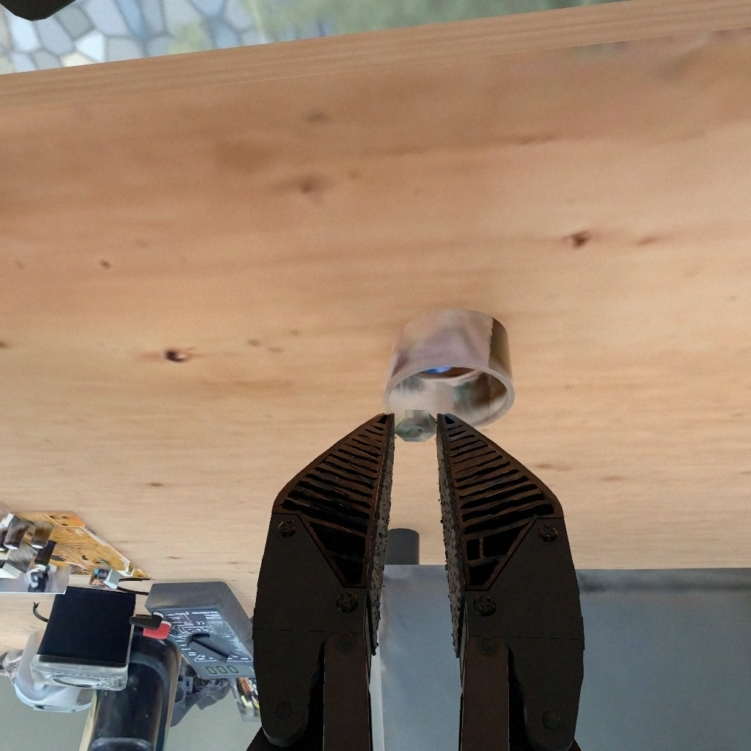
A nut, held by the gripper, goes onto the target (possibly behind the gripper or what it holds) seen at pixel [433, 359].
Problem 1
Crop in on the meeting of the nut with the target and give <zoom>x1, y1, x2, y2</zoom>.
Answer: <zoom>350, 320, 480, 450</zoom>
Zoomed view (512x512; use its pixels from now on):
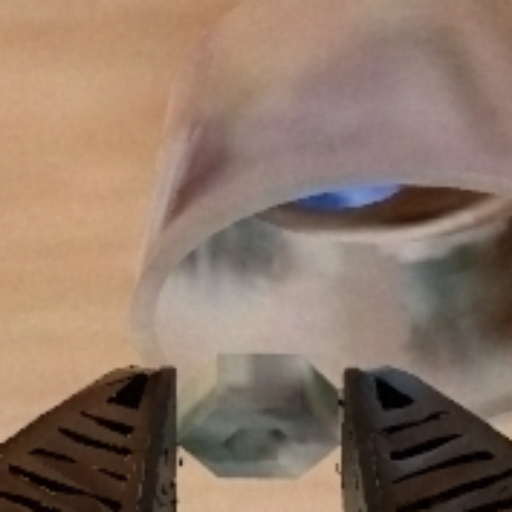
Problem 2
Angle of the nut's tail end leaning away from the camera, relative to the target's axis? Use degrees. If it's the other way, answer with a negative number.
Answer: -1
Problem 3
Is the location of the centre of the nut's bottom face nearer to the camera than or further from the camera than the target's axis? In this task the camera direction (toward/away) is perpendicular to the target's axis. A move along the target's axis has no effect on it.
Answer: further
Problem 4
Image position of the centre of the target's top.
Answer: (331, 156)
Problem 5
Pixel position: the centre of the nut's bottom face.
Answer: (258, 390)
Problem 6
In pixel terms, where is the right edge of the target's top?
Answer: (425, 155)
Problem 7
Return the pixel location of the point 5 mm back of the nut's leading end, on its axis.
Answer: (258, 444)
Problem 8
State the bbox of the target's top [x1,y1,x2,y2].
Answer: [238, 99, 424, 208]
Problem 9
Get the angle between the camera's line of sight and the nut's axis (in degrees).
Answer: 59°
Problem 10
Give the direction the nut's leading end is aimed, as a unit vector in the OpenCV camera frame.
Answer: [0.04, -0.81, 0.58]
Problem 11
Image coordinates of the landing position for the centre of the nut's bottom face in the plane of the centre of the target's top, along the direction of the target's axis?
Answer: (259, 161)
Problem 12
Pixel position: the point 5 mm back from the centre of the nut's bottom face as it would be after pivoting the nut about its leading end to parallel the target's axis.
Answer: (258, 444)
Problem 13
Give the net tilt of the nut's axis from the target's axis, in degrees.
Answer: 1°
